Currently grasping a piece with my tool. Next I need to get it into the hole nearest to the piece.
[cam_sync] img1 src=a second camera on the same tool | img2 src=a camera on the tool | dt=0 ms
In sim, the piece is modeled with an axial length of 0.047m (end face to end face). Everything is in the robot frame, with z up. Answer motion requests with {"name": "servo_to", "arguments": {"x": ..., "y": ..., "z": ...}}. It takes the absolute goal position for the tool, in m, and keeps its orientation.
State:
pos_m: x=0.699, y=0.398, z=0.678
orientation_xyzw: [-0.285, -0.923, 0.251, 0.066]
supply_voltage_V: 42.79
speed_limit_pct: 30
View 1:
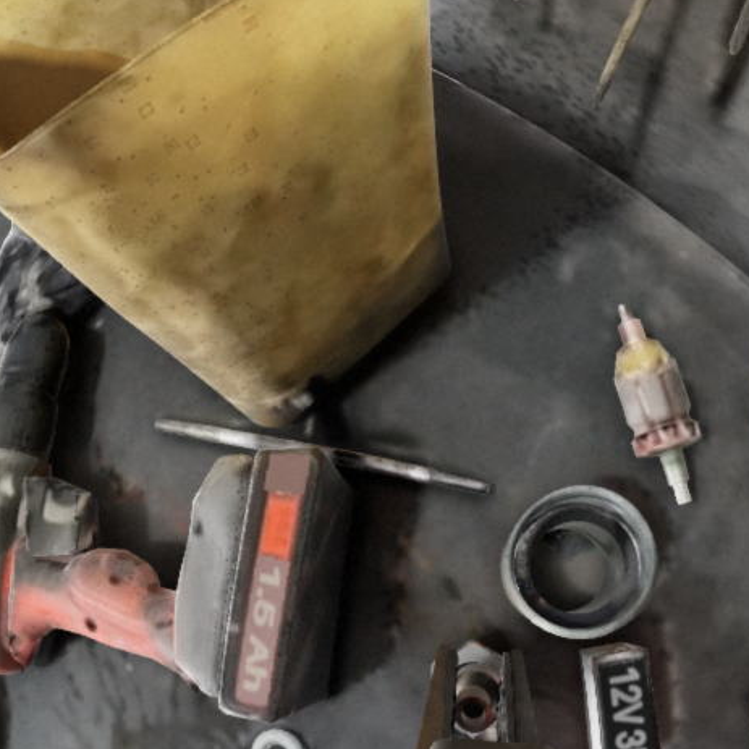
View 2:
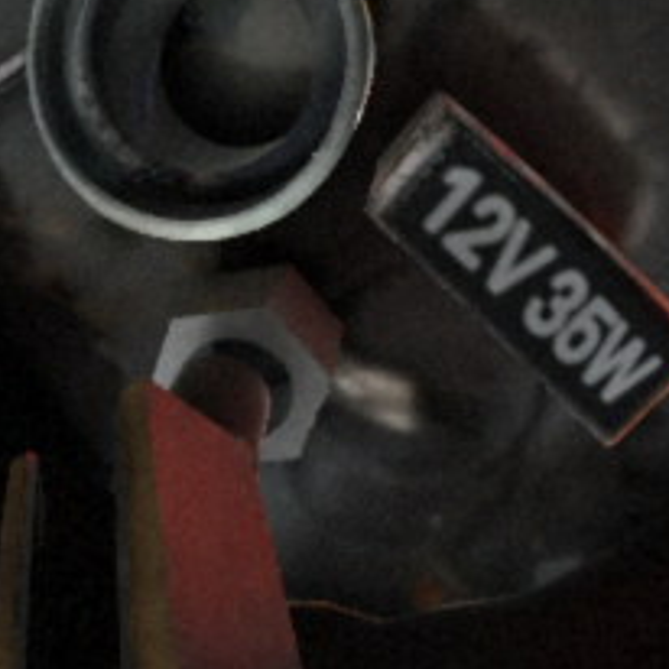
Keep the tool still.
{"name": "servo_to", "arguments": {"x": 0.699, "y": 0.398, "z": 0.678}}
